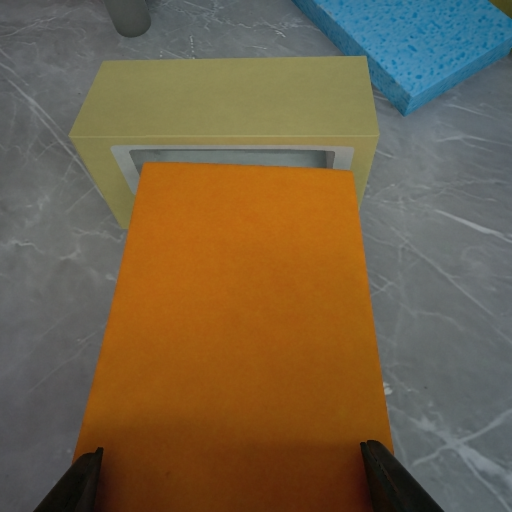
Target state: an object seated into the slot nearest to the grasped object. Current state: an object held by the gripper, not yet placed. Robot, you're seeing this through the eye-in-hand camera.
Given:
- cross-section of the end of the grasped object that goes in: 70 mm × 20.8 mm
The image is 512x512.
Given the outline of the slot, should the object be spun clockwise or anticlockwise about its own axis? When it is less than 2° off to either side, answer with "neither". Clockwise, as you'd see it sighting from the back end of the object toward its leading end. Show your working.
Across its leading end, its midline runs from x=150, y=179 to x=346, y=187
Matched to the slot, that would run from x=152, y=185 to x=347, y=181
So it's rolled about 5° clockwise
So: Anticlockwise
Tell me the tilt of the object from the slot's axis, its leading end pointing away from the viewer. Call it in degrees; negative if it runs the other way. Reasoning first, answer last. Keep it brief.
Leading end at x=248, y=183
50 mm back along its center line: x=242, y=313
If it were straight, that would be at x=237, y=313
The difference has a component of 0.5 px toward the viewer
At about 1.44 px/mm, that's 0.5 / 1.44 = 0.3 mm
Its back end leans asin(0.3 / 50) = 0° that way
So: 0
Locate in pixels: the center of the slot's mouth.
x=232, y=172
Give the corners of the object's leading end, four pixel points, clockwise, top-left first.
x=144, y=157, x=353, y=166, x=339, y=206, x=155, y=198
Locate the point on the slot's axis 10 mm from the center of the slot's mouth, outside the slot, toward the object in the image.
x=230, y=193
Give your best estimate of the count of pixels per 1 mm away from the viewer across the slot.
2.0
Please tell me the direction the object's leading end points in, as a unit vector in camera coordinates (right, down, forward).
[0.02, -0.84, 0.54]
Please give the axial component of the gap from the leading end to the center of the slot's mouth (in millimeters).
5.1 mm
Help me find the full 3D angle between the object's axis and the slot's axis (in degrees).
2°
